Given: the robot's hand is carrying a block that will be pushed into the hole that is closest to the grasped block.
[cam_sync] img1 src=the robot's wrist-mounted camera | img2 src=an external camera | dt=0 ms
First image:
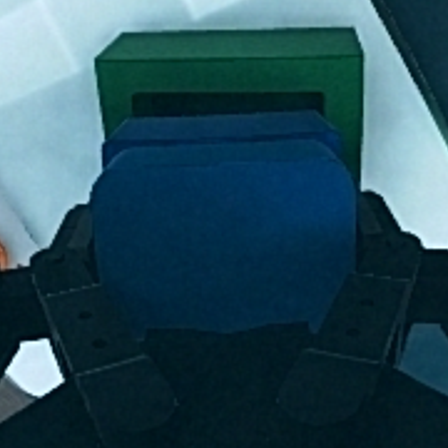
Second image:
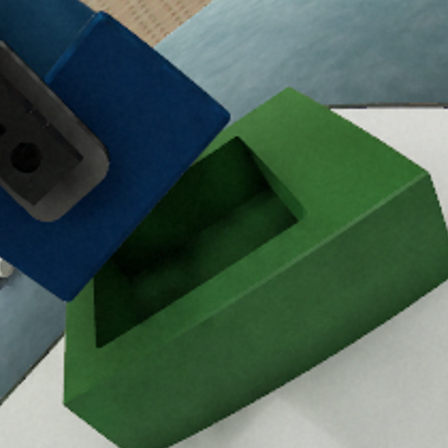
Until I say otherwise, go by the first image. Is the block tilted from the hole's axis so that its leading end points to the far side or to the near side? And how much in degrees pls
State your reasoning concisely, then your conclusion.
If it were straight, the block would be seen about 34° from end-on
It's seen about 19° from end-on
Its back end leans 34 - 19 = 15° to the near side, so its leading end points to the far side
So: 15 degrees to the far side
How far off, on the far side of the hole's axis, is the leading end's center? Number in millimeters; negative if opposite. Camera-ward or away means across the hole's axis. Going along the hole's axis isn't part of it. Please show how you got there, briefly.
The first image: leading end at (225, 206), hole at (231, 178)
The second image: leading end at (144, 182), hole at (177, 226)
Let g be the gap along the axis, d the offset away from the first image's camera, and s the offset to the right in the first image
s ≈ 0.3 mm
In the first image it looks 9.7 mm out along the axis: 0.52 g + 0.85 d = 9.7
In the second image it looks 16.3 mm out along the axis: 0.89 g - 0.17 d + 0.43 s = 16.3
Solving: g = 18.2 mm, d = 0.3 mm
So: 0.3
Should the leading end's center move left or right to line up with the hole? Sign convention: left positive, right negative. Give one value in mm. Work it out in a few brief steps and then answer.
Leading end at (225, 206), hole at (231, 178)
Gap along the axis ≈ 18.3 mm
Pushed straight in, it lands at (231, 179)
Its miss has a component of 0.8 px right
Scale that way ≈ 2.79 px/mm
Offset = 0.8 / 2.79 = 0.3 mm
So: 0.3
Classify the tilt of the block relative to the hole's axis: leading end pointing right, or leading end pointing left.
Left
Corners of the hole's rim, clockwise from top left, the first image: (130, 92), (325, 91), (323, 251), (151, 247)
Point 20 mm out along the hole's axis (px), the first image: (224, 208)
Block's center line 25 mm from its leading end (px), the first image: (226, 233)
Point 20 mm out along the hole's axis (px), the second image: (140, 179)
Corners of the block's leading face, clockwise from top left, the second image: (200, 91), (235, 118), (68, 307), (89, 222)
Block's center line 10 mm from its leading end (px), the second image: (117, 161)
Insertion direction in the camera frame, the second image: [0.59, 0.65, 0.47]
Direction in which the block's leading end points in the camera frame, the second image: [0.78, 0.57, 0.27]
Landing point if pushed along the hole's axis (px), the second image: (178, 225)
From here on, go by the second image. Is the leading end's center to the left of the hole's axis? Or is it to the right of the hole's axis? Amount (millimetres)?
0.3 mm right
